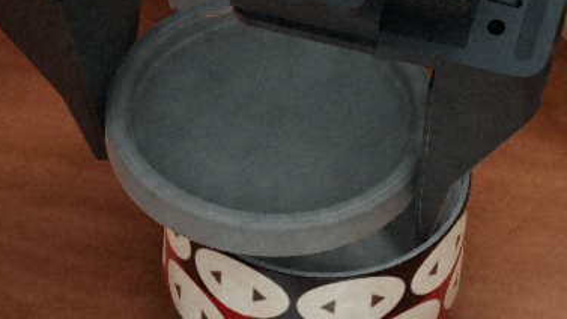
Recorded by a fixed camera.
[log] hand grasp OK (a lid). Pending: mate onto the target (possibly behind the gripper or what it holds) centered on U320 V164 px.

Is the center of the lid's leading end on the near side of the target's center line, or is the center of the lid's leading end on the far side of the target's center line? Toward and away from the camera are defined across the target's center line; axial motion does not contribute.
Near side
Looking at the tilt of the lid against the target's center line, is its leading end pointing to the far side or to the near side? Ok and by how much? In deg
0.5° to the near side
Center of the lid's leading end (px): (271,136)
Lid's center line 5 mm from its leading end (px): (272,119)
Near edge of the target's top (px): (312,279)
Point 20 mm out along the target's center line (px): (326,97)
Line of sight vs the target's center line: 43.2°
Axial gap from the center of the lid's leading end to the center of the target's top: 12.1 mm
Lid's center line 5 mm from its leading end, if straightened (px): (272,119)
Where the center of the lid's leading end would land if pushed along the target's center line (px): (268,177)
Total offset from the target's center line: 11.4 mm
